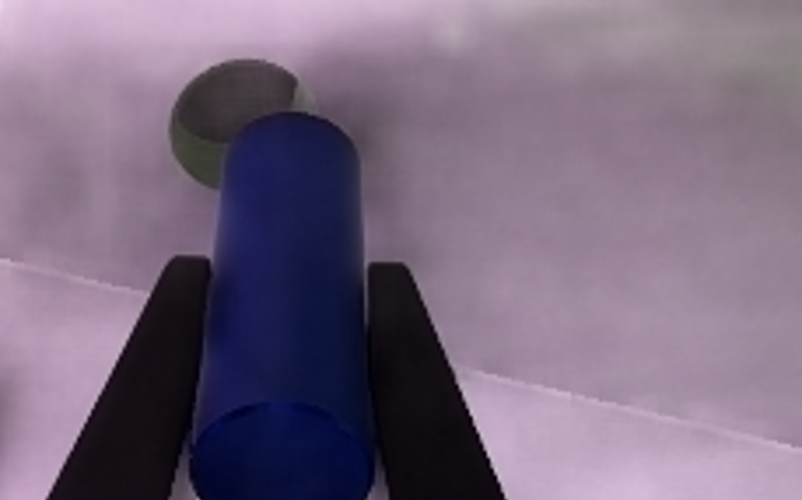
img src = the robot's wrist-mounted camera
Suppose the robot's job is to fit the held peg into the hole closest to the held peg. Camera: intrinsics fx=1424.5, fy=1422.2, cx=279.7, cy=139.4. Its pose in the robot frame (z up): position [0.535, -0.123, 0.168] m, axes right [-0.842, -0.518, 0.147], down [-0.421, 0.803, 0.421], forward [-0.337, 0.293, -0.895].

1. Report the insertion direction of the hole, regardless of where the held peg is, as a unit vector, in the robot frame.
[0.00, 0.00, -1.00]

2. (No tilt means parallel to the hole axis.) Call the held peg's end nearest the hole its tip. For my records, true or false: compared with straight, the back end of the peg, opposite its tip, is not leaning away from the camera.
False

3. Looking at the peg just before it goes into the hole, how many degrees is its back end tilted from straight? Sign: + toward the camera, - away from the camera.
-3°

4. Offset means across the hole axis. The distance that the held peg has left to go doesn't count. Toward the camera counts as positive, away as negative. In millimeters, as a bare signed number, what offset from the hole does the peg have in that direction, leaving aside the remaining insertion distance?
-5.7

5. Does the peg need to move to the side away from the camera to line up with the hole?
No

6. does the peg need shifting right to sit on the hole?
no

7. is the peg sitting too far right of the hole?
yes

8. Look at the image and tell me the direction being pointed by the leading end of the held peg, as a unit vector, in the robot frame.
[-0.09, -0.18, -0.98]
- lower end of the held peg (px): (291, 169)
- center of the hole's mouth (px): (243, 127)
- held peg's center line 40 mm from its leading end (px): (283, 404)
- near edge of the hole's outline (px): (222, 63)
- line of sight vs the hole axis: 26 degrees
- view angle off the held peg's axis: 33 degrees
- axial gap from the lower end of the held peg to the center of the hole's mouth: 2.6 mm
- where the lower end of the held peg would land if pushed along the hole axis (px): (288, 159)
